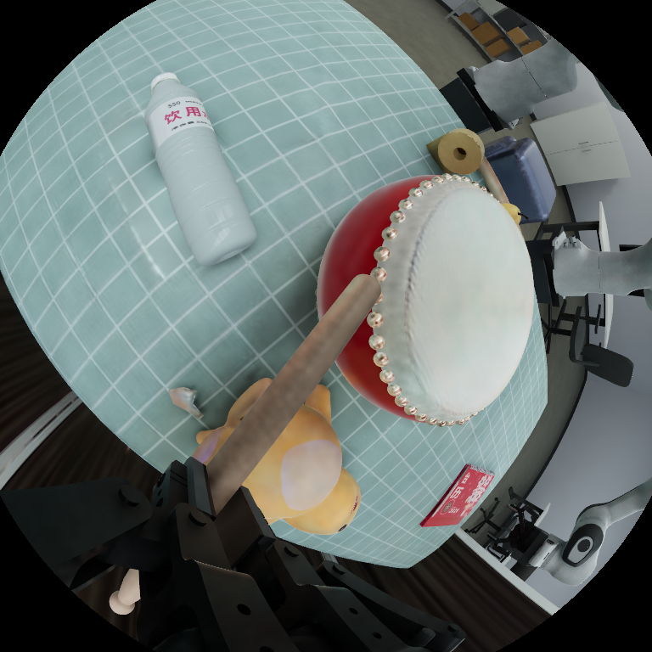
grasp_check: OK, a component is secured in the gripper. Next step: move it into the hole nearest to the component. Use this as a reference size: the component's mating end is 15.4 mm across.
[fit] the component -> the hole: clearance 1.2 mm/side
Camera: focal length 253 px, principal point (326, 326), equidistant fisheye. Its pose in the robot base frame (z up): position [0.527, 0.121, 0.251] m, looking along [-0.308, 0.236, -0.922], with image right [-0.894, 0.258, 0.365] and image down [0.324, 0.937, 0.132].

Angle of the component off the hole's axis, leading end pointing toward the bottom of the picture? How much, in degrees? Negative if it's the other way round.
-3
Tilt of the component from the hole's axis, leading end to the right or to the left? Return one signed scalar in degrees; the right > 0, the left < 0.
1
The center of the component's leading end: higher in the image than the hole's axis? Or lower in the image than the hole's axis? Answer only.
higher
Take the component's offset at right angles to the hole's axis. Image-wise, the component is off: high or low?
High
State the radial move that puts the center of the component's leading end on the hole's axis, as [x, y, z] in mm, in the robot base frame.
[1.2, 0.4, -4.5]
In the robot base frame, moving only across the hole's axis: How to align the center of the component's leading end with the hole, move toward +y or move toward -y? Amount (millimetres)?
+y, 0.4 mm
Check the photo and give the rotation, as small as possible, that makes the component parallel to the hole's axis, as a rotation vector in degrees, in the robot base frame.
[2, -3, -1]
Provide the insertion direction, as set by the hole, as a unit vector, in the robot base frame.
[-0.86, -0.44, -0.27]
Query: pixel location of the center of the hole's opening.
(459, 153)
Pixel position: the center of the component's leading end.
(370, 282)
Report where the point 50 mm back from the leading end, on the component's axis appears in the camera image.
(309, 363)
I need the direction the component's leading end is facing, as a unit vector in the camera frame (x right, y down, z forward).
[0.57, -0.74, 0.36]
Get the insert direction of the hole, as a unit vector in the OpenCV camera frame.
[0.55, -0.73, 0.41]
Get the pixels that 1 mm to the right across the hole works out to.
0.8
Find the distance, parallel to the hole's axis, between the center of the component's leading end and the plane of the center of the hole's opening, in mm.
Can't tell exactly from this far: roughly 261 to 298 mm. A closer look would help.
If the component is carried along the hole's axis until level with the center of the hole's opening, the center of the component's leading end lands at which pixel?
(462, 152)
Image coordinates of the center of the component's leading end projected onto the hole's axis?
(364, 283)
